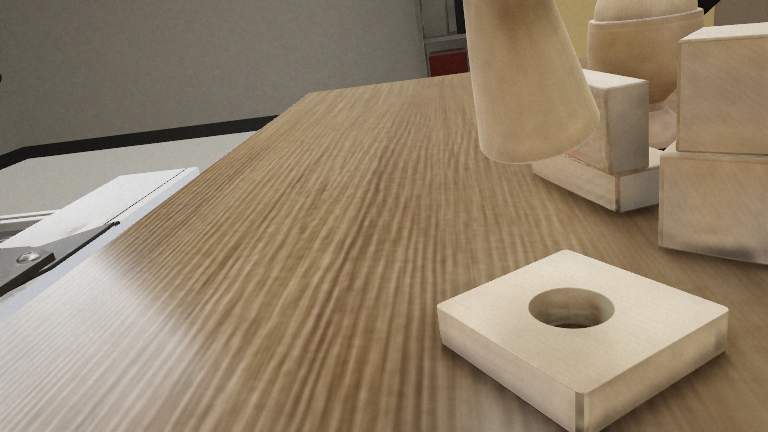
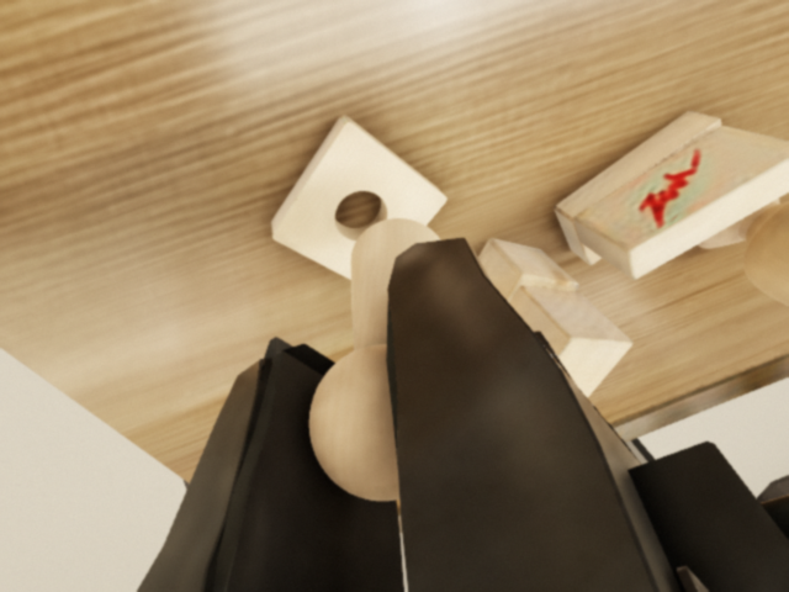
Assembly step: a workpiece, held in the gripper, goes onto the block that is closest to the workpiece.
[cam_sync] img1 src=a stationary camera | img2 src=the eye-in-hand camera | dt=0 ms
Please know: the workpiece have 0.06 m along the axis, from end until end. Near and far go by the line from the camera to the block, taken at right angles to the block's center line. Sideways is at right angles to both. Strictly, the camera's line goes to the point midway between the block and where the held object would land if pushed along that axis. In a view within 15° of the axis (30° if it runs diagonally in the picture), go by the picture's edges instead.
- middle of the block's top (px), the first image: [572, 306]
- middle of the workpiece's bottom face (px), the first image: [538, 130]
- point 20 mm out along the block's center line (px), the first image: [569, 223]
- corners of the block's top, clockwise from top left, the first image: [433, 305], [565, 248], [732, 308], [583, 397]
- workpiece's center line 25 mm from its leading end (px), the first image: [508, 14]
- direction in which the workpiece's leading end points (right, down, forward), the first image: [0.35, 0.77, 0.53]
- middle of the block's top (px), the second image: [361, 218]
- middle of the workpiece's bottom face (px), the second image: [399, 264]
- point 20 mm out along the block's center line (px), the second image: [374, 247]
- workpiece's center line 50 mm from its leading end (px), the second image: [383, 417]
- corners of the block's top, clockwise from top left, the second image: [347, 119], [449, 198], [372, 291], [268, 238]
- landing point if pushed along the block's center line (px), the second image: [367, 201]
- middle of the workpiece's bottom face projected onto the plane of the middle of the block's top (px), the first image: [546, 300]
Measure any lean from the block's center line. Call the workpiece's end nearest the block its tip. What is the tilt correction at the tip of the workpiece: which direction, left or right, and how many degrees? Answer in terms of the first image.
Left, 9°
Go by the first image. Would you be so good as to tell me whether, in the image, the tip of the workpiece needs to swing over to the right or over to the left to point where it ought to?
It needs to swing 9° over to the left.
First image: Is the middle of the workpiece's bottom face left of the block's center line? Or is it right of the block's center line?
left
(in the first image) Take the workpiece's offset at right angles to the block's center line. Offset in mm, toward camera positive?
-3 mm
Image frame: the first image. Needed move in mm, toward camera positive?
3 mm
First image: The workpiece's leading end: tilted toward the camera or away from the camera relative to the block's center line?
away
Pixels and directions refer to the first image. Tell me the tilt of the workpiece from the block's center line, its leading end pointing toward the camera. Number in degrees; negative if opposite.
-17
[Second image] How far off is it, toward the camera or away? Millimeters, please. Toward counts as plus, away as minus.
+5 mm
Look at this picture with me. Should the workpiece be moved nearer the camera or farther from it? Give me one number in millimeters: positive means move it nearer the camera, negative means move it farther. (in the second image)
-5 mm
